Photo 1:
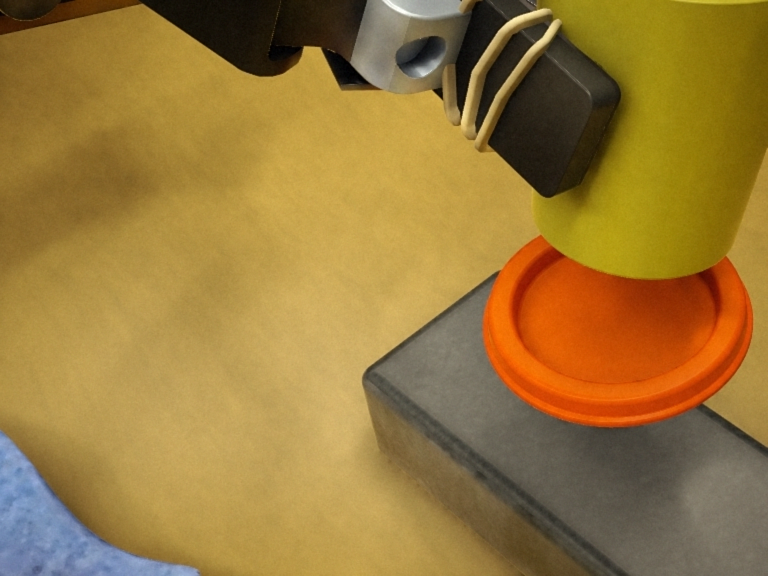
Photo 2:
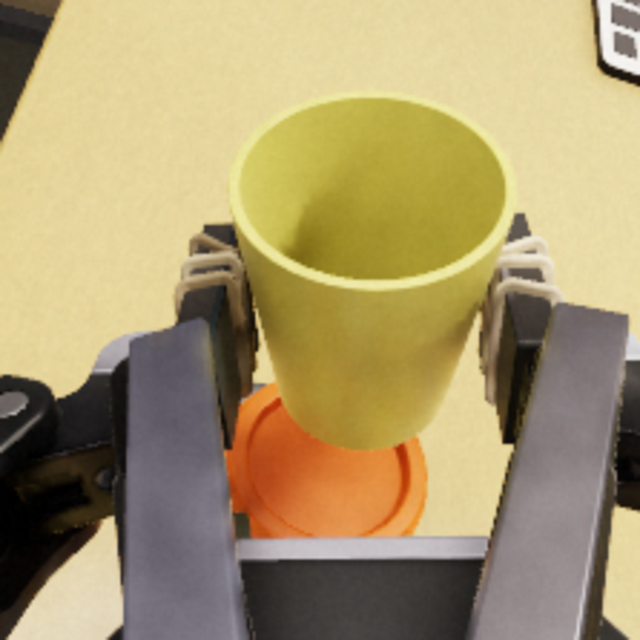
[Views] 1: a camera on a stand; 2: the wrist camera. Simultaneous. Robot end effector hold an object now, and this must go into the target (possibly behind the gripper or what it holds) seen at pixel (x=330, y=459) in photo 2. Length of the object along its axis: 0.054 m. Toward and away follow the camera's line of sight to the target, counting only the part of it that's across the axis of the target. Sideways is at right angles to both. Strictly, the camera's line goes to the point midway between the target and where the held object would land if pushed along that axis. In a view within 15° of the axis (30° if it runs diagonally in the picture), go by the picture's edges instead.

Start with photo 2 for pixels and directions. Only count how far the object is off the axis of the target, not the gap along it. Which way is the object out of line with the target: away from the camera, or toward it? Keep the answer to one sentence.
It is out of line away from the camera.

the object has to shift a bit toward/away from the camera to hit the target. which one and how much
toward, 6 mm

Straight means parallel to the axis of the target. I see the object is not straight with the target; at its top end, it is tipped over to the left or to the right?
It is tipped to the left.

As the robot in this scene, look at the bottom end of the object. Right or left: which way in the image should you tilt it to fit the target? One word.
left
